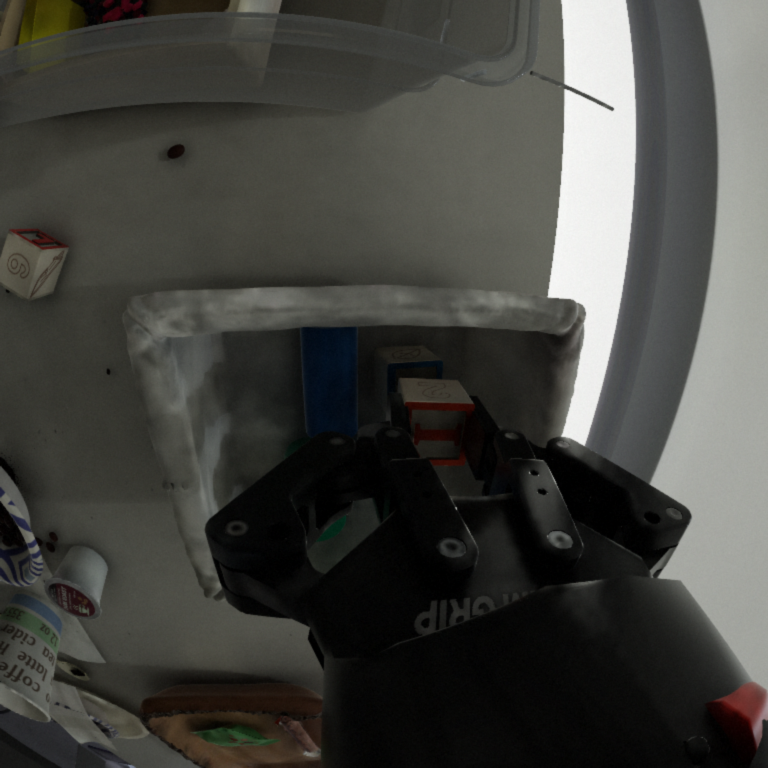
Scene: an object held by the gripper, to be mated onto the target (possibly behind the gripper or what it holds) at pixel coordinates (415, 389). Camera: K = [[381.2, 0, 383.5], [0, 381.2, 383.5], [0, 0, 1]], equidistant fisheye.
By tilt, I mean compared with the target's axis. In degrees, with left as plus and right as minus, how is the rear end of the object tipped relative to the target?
+12°
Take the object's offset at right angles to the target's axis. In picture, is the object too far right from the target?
Yes
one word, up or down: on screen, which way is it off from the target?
down
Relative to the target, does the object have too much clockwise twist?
Yes.
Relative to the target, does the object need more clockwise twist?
No.
